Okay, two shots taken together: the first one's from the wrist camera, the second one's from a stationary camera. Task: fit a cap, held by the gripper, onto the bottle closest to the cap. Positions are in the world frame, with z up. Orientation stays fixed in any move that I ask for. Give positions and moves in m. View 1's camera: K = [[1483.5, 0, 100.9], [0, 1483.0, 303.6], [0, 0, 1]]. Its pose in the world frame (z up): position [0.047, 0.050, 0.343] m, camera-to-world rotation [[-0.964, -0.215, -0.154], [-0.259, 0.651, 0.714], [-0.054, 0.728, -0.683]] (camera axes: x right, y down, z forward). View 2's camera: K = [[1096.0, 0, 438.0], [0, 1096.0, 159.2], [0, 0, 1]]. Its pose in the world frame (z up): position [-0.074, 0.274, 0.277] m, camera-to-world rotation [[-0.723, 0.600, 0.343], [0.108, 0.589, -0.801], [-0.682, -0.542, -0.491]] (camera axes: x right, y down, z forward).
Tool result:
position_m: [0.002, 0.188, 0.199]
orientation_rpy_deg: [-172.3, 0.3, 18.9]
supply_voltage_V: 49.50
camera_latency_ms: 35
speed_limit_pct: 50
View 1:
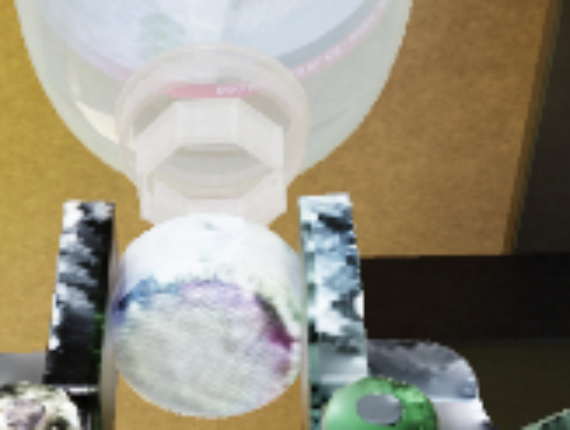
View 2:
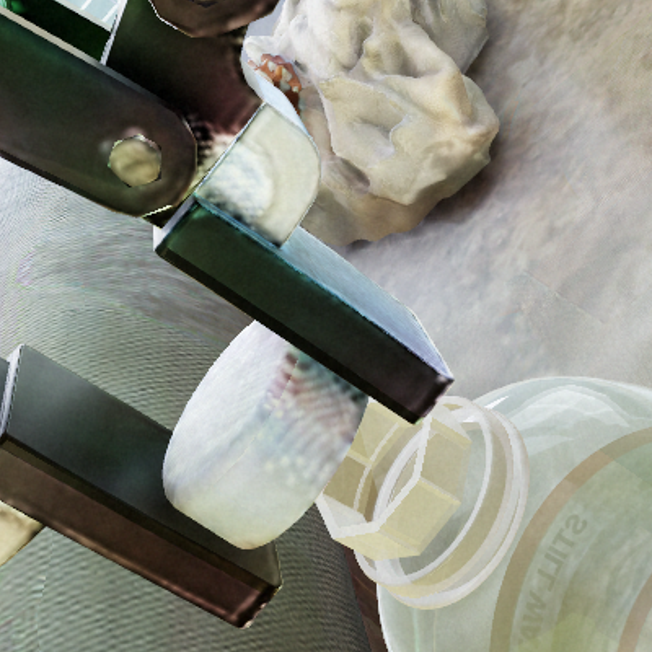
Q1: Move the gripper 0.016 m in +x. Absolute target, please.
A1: [0.018, 0.188, 0.199]

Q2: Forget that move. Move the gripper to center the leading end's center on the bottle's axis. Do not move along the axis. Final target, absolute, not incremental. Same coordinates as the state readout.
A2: [0.004, 0.182, 0.199]
